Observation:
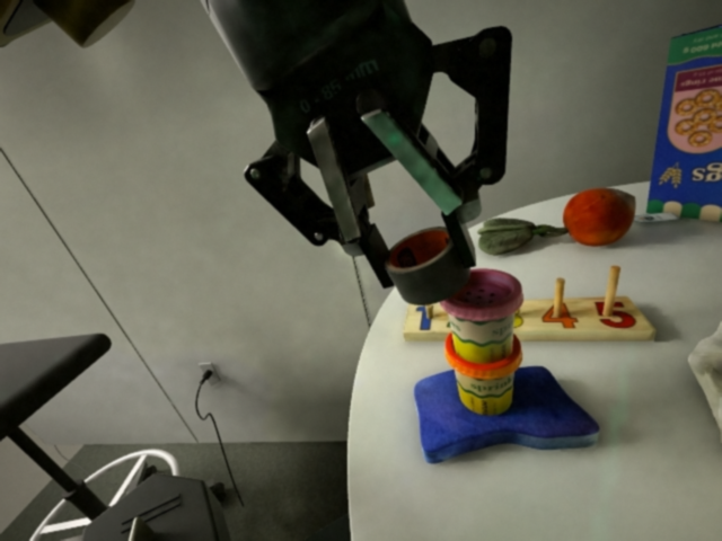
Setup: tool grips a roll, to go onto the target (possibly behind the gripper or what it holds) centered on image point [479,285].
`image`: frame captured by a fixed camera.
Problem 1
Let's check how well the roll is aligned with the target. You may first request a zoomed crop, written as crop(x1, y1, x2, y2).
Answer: crop(290, 140, 570, 420)
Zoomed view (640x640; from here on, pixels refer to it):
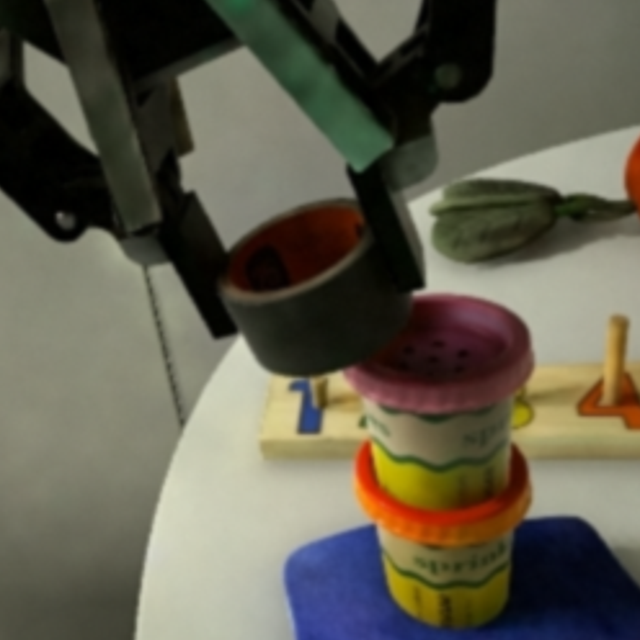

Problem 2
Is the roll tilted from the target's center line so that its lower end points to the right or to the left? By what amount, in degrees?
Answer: 15° right

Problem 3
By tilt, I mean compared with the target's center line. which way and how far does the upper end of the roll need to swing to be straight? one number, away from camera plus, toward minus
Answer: +6°

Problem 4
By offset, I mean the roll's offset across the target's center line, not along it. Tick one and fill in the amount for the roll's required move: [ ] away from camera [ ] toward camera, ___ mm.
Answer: Away from camera, 7 mm

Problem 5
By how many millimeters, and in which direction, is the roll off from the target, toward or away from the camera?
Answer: 7 mm toward the camera

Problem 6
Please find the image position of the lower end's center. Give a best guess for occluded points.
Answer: (329, 321)

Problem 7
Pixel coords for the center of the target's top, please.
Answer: (432, 332)

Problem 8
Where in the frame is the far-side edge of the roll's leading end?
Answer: (327, 276)

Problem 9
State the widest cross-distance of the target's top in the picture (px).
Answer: 188

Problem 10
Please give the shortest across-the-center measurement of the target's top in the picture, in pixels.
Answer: 92

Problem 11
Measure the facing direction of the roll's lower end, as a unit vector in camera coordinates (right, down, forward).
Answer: [0.47, 0.77, 0.44]

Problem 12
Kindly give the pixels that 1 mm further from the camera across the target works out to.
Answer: 1.9

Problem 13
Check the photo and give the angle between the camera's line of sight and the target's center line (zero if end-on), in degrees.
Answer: 59

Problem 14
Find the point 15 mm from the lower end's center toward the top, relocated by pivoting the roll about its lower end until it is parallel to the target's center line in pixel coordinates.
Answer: (323, 273)

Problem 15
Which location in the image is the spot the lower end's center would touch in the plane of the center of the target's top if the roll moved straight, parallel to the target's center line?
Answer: (333, 352)
